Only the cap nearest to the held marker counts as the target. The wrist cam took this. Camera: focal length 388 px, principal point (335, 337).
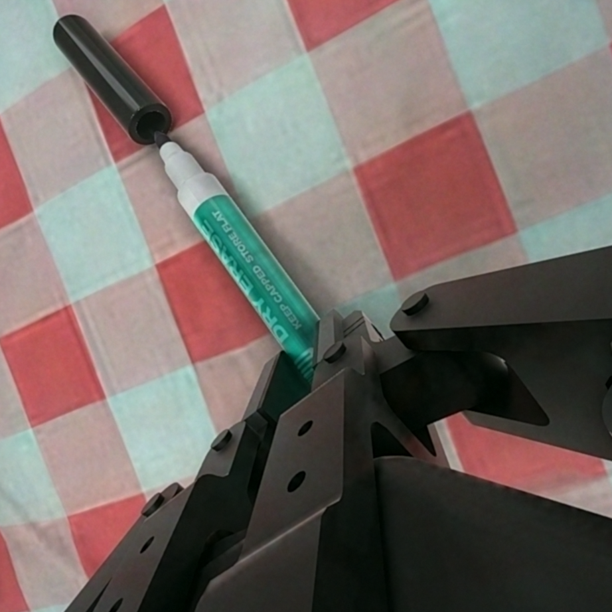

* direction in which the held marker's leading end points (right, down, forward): [-0.59, -0.80, 0.14]
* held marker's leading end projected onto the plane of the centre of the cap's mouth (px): (153, 129)
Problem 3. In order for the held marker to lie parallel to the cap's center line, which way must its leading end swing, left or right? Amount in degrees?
left, 4°
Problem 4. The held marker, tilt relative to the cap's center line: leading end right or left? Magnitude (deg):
right, 4°
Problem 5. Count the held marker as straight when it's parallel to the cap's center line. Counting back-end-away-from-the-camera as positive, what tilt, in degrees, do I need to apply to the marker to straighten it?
4 degrees
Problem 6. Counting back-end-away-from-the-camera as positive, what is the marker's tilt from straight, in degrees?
-4 degrees
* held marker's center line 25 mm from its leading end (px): (195, 186)
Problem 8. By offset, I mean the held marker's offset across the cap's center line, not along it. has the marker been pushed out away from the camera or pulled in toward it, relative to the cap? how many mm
pushed out away from the camera, 1.7 mm
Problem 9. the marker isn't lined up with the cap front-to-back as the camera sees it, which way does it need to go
forward, toward the camera
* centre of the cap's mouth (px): (151, 125)
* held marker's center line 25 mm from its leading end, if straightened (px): (201, 185)
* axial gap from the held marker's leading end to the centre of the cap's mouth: 1.7 mm
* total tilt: 6°
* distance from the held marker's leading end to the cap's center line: 1.8 mm
